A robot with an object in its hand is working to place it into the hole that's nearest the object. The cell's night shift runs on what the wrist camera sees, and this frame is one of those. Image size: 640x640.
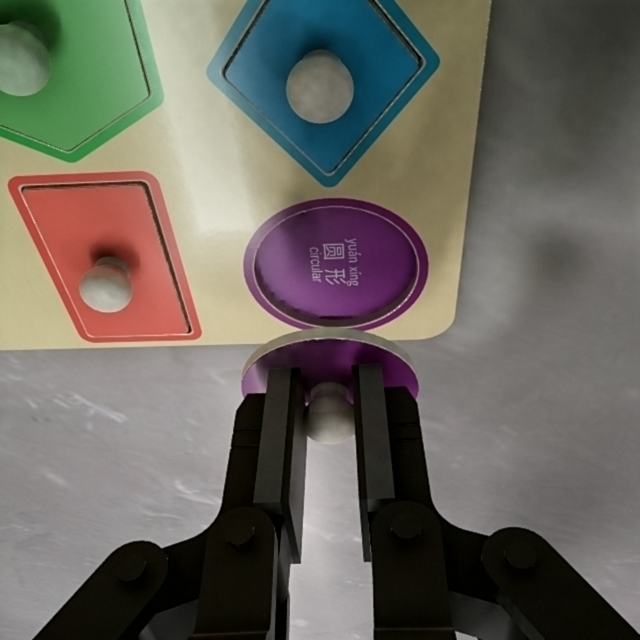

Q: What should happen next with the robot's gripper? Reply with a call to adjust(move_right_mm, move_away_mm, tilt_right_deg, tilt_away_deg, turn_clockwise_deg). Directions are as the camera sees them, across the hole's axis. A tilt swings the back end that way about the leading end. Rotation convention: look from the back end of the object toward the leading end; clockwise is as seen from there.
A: adjust(1.1, -6.8, -1, -4, 0)
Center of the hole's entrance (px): [335, 272]
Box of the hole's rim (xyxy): [255, 209, 417, 327]
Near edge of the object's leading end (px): [330, 326]
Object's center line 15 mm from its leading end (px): [329, 436]
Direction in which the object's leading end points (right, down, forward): [0.01, -0.78, 0.63]
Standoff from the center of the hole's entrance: 31.0 mm
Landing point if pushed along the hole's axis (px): [331, 290]
